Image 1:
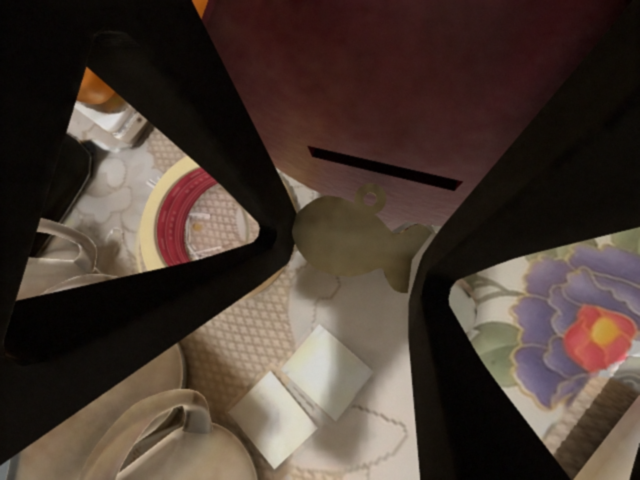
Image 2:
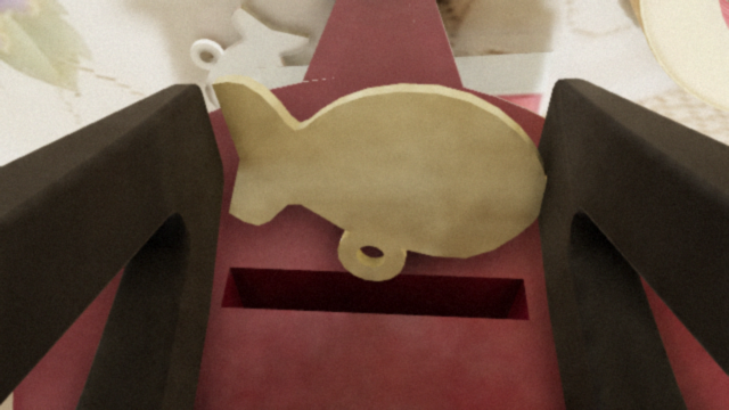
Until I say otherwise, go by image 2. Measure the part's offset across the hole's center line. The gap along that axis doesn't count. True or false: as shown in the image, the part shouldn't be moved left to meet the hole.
True
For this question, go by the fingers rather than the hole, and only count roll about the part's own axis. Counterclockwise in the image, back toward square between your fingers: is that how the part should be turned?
Yes
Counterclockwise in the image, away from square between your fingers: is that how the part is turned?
No
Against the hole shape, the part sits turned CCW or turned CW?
CW
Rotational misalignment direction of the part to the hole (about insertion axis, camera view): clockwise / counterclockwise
clockwise
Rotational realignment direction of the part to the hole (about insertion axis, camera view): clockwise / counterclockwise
counterclockwise
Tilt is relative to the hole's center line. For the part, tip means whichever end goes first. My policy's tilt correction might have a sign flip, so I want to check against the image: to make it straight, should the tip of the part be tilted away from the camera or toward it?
The tip should be tilted away from the camera.
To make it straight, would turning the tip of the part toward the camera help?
No
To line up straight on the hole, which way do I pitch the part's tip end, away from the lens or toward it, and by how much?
Away from the lens, 14°
